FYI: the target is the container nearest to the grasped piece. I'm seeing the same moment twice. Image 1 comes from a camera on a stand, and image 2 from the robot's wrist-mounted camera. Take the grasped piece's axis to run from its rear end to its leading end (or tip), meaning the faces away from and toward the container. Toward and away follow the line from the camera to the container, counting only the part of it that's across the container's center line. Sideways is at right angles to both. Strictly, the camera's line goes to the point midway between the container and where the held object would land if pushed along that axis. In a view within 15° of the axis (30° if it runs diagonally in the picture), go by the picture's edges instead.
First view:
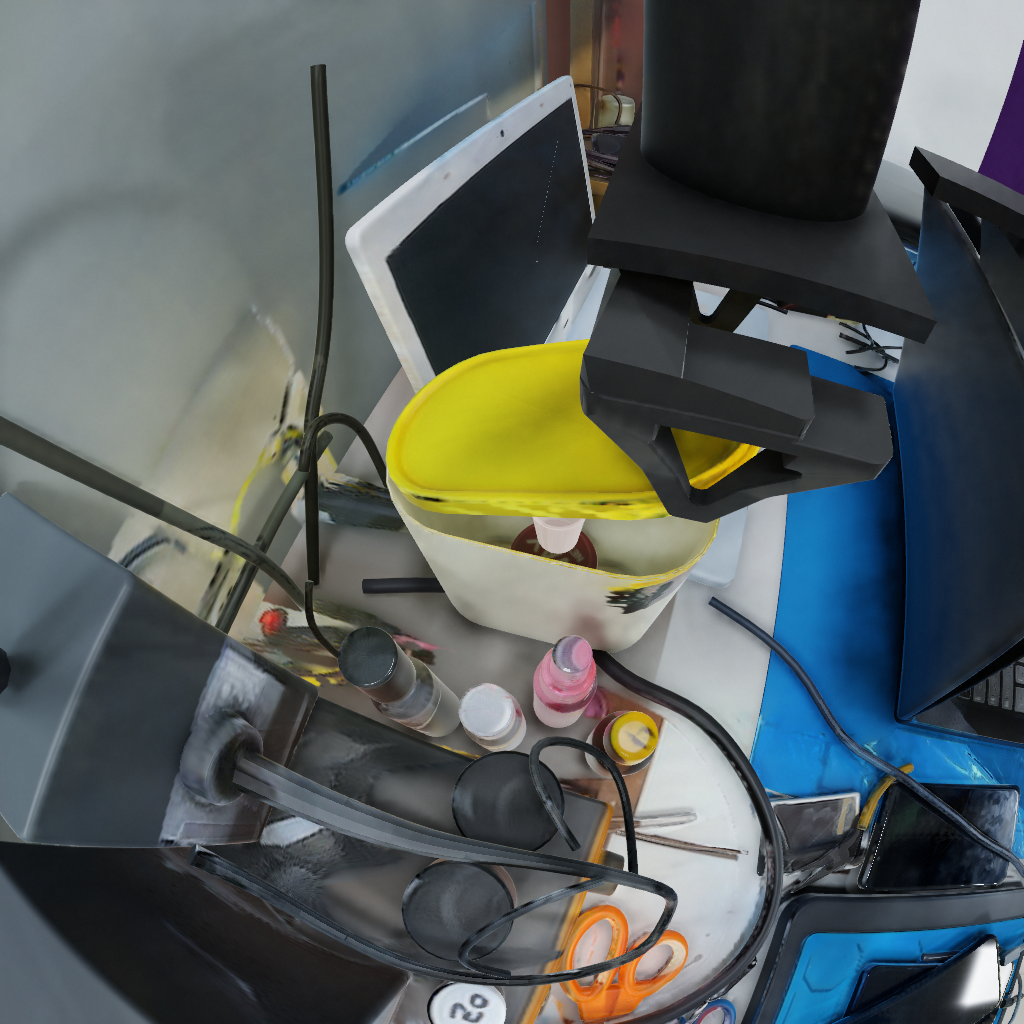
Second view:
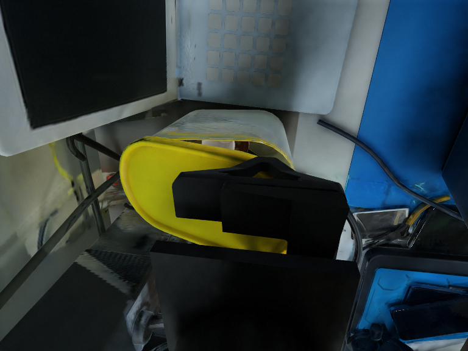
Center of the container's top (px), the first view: [551, 478]
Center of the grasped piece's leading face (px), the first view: [558, 427]
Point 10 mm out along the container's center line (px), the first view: [551, 465]
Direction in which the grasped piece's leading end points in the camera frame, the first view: [0.39, 0.53, 0.75]
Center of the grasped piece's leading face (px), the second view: [200, 194]
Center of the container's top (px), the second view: [208, 181]
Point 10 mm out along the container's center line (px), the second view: [205, 186]
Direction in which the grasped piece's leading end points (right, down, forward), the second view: [0.47, -0.40, 0.79]
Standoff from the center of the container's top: 32.4 mm
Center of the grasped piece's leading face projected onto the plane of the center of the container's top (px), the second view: [209, 177]
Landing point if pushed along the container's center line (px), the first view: [556, 471]

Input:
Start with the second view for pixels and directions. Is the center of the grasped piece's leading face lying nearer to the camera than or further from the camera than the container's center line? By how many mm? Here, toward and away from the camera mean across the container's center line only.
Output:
4.6 mm nearer

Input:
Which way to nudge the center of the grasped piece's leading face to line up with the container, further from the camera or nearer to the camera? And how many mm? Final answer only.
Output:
4.6 mm further

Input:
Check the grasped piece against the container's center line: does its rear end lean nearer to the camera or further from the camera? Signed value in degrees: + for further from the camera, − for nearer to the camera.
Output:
10.2

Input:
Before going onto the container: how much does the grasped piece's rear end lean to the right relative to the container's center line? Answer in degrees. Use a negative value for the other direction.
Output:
-17.7

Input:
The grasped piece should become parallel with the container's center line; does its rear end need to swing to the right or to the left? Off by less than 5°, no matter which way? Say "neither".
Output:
Right
